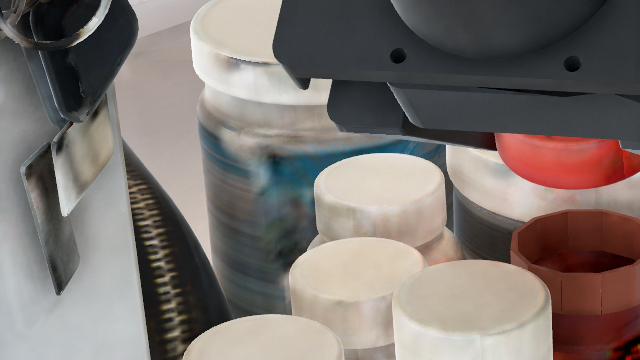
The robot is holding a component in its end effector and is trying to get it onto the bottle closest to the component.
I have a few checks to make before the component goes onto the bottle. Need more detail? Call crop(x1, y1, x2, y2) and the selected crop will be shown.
crop(290, 0, 640, 350)
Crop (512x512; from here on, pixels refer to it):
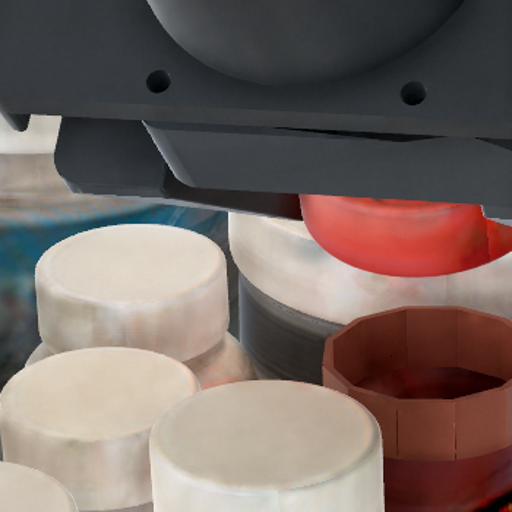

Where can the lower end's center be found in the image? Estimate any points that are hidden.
[427, 200]

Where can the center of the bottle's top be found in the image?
[429, 352]

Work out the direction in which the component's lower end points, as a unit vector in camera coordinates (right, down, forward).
[0.17, 0.77, 0.61]

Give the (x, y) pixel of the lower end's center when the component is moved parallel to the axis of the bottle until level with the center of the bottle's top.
[430, 354]

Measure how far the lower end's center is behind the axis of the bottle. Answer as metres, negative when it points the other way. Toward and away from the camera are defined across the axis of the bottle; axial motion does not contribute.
-0.001

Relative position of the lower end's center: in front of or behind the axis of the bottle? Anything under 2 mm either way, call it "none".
none

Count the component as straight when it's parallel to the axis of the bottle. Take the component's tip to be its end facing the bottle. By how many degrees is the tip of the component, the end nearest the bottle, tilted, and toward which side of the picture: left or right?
4.1° to the right

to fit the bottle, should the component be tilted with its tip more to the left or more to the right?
left

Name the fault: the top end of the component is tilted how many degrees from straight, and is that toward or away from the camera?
13.6 degrees toward the camera

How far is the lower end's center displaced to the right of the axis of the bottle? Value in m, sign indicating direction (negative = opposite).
0.000
